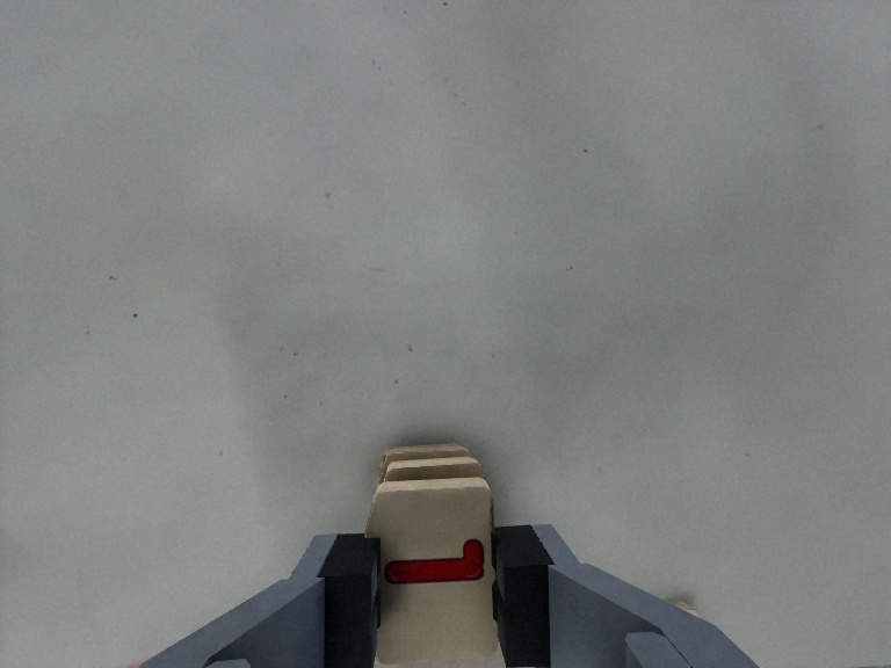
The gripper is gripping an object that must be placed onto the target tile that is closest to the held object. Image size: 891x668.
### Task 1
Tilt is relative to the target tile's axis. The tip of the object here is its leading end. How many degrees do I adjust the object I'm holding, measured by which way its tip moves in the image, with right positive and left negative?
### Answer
-5°
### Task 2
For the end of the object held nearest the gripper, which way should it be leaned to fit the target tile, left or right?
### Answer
right
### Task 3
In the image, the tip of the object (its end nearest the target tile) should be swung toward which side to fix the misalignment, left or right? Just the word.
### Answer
left
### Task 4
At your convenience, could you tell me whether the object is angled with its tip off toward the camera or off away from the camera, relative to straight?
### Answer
Toward
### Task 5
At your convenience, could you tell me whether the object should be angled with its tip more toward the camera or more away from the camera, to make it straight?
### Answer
Away
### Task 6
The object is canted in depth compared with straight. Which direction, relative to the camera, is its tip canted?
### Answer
Toward the camera
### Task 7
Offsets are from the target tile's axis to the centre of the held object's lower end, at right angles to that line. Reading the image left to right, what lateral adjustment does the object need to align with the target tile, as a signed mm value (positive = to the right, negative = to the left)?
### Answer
+1.8 mm
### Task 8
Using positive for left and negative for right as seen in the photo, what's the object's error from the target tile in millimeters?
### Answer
+1.8 mm
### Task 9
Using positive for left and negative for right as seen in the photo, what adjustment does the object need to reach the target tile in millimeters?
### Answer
-1.8 mm
